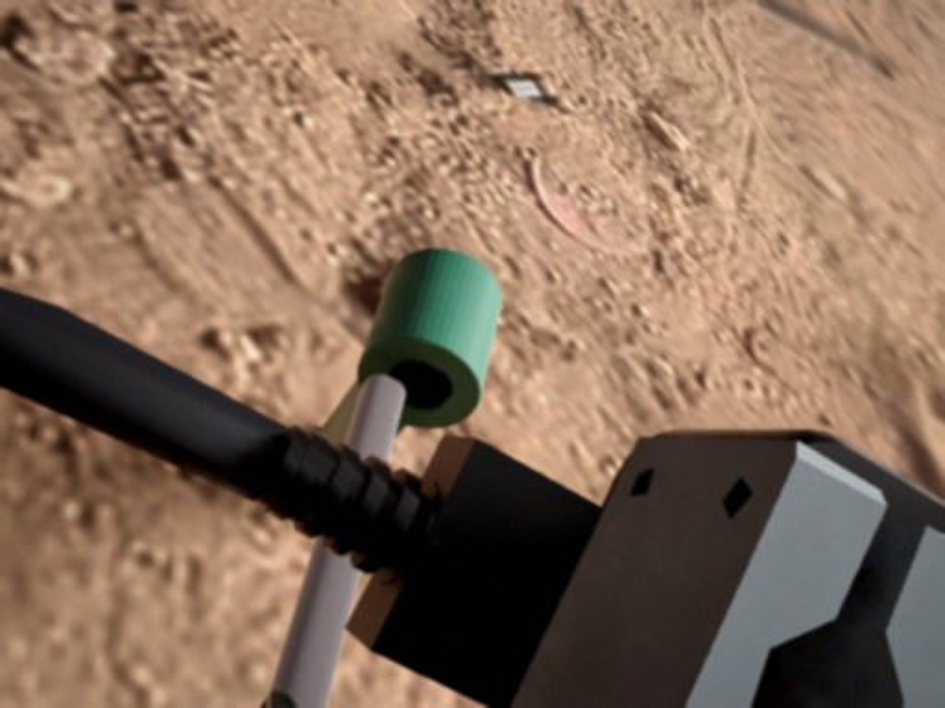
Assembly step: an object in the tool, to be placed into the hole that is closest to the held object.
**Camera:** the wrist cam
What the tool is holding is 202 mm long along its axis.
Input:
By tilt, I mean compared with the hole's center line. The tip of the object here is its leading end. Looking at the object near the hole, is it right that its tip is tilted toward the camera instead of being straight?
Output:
No
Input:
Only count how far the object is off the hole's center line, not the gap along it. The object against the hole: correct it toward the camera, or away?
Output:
away
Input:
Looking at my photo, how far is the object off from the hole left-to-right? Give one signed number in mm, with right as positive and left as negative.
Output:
-7 mm
